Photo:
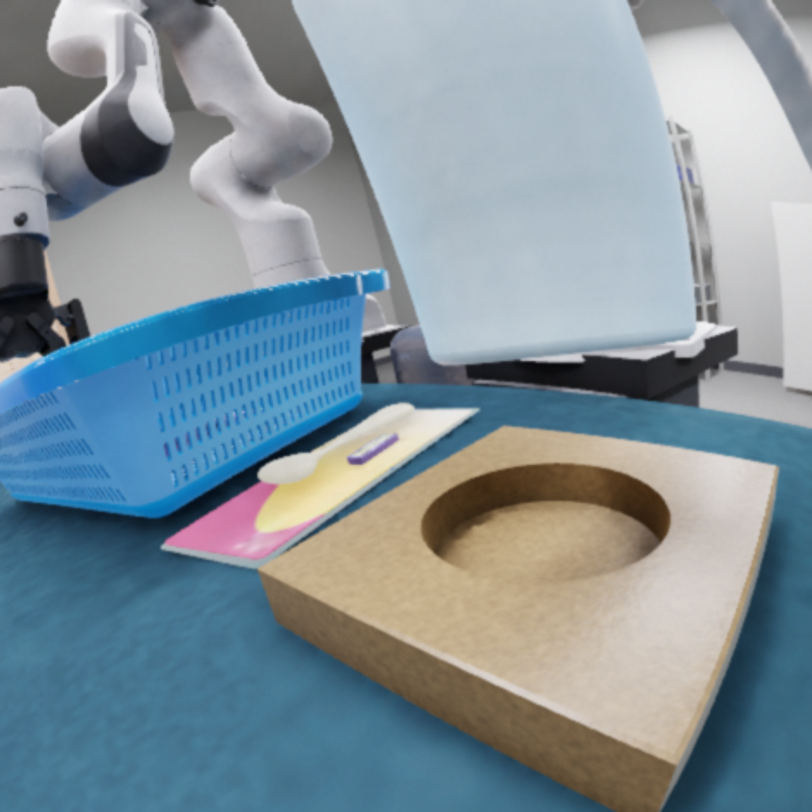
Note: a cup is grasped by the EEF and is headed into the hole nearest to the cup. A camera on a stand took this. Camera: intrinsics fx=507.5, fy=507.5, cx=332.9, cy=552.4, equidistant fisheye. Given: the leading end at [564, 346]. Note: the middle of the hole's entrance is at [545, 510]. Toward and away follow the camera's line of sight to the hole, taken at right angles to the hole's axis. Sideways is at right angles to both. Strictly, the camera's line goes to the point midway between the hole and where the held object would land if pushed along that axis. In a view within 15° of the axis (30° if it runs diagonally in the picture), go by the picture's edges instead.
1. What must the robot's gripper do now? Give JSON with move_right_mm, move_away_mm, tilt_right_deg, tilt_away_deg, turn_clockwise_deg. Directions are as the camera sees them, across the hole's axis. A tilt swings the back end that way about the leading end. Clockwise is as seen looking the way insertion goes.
{"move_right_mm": -8.7, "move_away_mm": 6.6, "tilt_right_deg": 2, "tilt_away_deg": -6, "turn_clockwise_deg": 0}
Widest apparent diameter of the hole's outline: 250 px
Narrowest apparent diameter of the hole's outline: 119 px
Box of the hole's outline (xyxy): [420, 463, 670, 582]
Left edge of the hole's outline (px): [423, 514]
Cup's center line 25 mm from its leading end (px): [542, 241]
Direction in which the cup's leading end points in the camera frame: [0.23, 0.90, 0.37]
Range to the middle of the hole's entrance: 14.4 cm

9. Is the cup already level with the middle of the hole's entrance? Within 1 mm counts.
No
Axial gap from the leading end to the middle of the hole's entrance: 45 mm
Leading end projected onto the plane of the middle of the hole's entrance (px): [576, 520]
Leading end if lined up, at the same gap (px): [528, 344]
